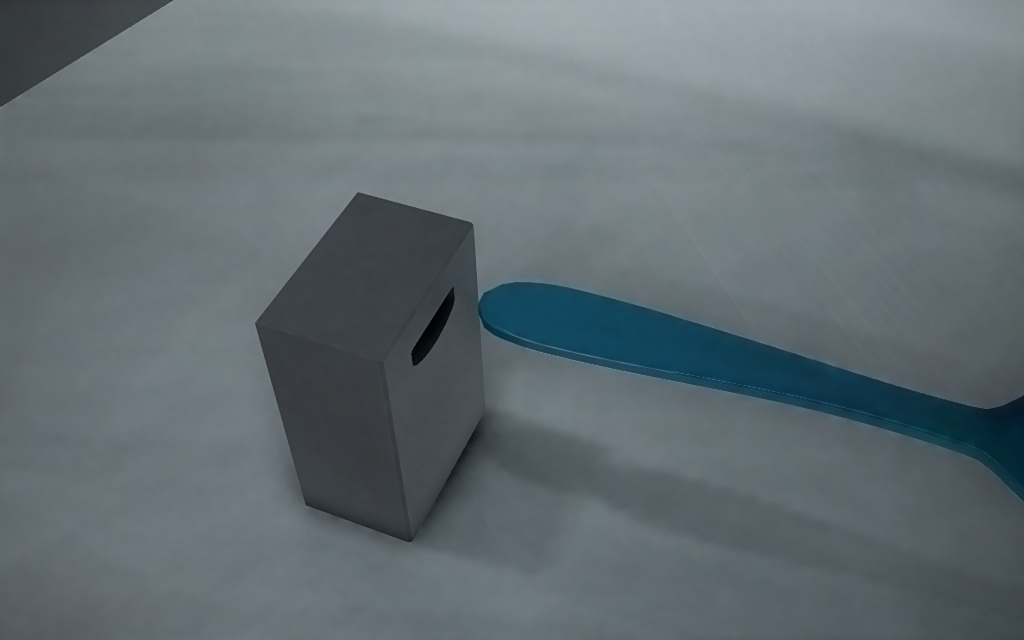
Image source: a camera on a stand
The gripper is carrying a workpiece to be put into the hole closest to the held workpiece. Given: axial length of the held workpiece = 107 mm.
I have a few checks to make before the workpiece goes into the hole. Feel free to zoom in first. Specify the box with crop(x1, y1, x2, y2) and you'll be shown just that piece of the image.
crop(400, 30, 830, 460)
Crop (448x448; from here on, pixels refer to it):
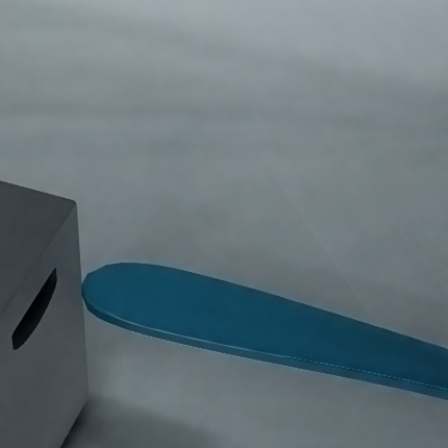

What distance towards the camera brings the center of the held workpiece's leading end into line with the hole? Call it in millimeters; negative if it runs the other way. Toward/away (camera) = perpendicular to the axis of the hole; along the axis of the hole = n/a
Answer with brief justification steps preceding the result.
Leading end at (84, 284), hole at (35, 312)
Gap along the axis ≈ 4.2 mm
Pushed straight in, it lands at (58, 276)
Its miss has a component of 11.7 px further from the camera
Scale that way ≈ 2.35 px/mm
Offset = 11.7 / 2.35 = 5.0 mm
Final answer: 5.0
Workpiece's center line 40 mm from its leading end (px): (356, 361)
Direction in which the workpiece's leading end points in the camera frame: [-0.94, -0.27, 0.22]
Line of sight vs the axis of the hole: 70°
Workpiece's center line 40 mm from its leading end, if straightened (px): (355, 362)
